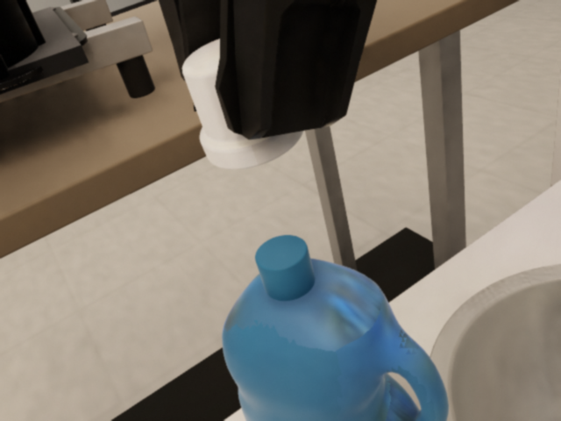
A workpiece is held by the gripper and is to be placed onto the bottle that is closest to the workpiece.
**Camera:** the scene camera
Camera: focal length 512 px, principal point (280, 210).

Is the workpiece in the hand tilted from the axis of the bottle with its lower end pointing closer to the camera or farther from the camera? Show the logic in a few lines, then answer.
If it were straight, the workpiece would be seen about 65° from end-on
It's seen about 61° from end-on
Its tail end leans 65 - 61 = 4° closer to the camera, so its lower end points farther from the camera
Final answer: farther
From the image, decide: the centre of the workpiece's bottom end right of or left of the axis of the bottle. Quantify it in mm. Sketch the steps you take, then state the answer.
Lower end at (255, 139), bottle at (280, 251)
Gap along the axis ≈ 35.4 mm
Pushed straight on, it lands at (286, 247)
Its miss has a component of 6.3 px right
Scale that way ≈ 3.48 px/mm
Offset = 6.3 / 3.48 = 1.8 mm
Final answer: right, 1.8 mm
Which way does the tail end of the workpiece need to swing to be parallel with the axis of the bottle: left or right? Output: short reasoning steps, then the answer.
Lower end at (255, 139)
10 mm back along its center line: (242, 104)
If it were straight, that would be at (244, 102)
The difference has a component of 2.9 px left
At about 4.2 px/mm, that's 2.9 / 4.2 = 0.7 mm
Its tail end leans asin(0.7 / 10) = 4° that way, so its lower end points right
Final answer: right
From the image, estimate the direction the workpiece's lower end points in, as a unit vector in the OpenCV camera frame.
[0.28, 0.75, 0.60]
